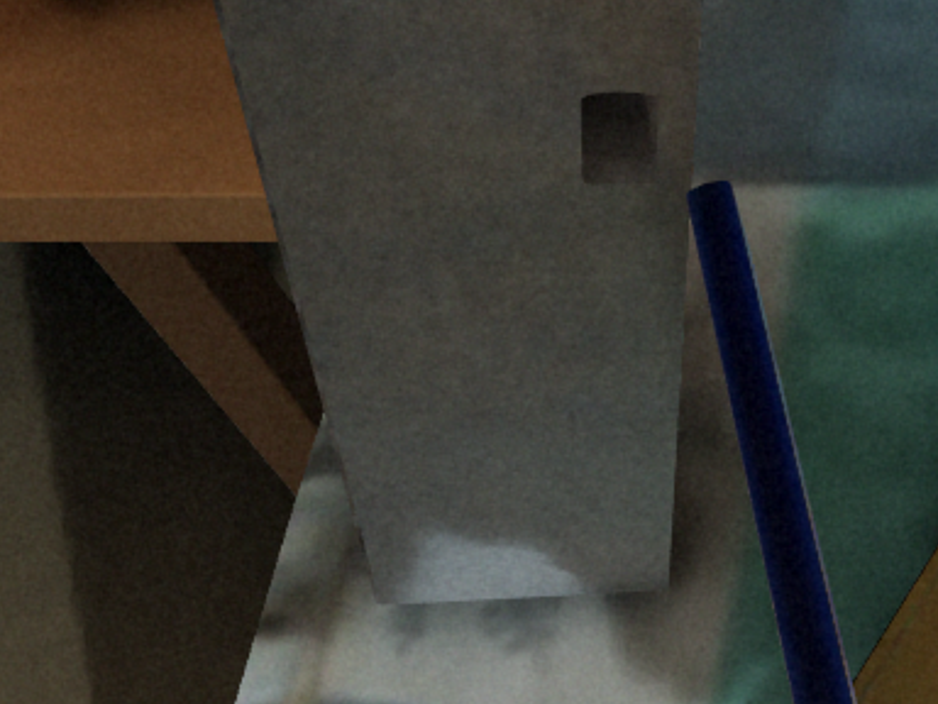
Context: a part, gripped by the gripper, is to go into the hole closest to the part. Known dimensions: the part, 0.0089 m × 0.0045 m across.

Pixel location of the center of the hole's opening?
[619, 139]
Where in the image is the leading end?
[717, 219]
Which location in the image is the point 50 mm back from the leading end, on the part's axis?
[808, 627]
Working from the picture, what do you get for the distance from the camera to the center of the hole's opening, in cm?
17.5 cm
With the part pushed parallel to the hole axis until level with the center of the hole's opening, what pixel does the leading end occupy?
[710, 168]
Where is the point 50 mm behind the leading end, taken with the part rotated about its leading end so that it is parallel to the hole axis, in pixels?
[780, 689]
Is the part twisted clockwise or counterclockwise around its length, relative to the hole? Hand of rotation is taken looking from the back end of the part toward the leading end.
Counterclockwise
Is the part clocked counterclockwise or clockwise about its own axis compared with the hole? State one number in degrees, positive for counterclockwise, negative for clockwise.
+16
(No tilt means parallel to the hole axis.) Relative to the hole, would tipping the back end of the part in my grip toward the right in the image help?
No
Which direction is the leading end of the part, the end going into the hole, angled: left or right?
left
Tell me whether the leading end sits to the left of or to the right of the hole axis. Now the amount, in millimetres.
Right, 8.3 mm
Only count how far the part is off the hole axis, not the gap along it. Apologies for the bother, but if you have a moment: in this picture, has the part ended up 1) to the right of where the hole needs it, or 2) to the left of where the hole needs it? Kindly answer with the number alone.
1
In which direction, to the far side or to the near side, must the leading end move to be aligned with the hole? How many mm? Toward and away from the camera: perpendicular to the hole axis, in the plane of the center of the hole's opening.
Near side, 4.9 mm
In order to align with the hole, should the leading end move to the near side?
Yes
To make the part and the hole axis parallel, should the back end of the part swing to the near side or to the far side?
Far side
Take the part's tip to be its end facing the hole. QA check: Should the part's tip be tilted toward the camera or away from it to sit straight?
The tip should be tilted 10° toward the camera.
